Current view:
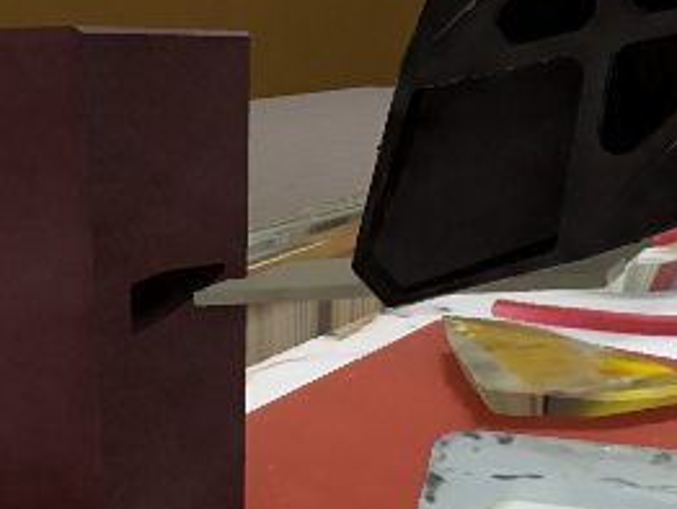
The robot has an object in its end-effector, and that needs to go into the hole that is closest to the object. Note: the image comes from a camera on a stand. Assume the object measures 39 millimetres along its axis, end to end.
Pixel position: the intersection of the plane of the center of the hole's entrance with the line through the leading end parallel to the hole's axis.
(179, 273)

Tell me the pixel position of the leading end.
(243, 279)

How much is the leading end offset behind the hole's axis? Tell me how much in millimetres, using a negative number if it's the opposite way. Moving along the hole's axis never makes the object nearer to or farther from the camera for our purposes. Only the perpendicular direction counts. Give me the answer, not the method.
-1

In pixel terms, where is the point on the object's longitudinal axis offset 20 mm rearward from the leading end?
(419, 269)

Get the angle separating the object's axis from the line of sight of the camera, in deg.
57

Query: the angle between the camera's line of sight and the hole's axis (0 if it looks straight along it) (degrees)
64

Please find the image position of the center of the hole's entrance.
(182, 286)

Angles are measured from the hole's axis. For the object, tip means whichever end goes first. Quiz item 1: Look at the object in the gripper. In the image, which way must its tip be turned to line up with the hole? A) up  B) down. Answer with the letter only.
A

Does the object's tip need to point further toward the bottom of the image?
No

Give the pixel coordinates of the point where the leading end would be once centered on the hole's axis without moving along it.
(246, 293)

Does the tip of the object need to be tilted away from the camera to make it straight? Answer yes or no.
no

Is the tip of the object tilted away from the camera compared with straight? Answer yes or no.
yes

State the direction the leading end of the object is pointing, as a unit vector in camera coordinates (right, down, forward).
[-0.81, -0.04, 0.59]

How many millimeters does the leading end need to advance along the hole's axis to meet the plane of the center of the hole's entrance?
8 mm
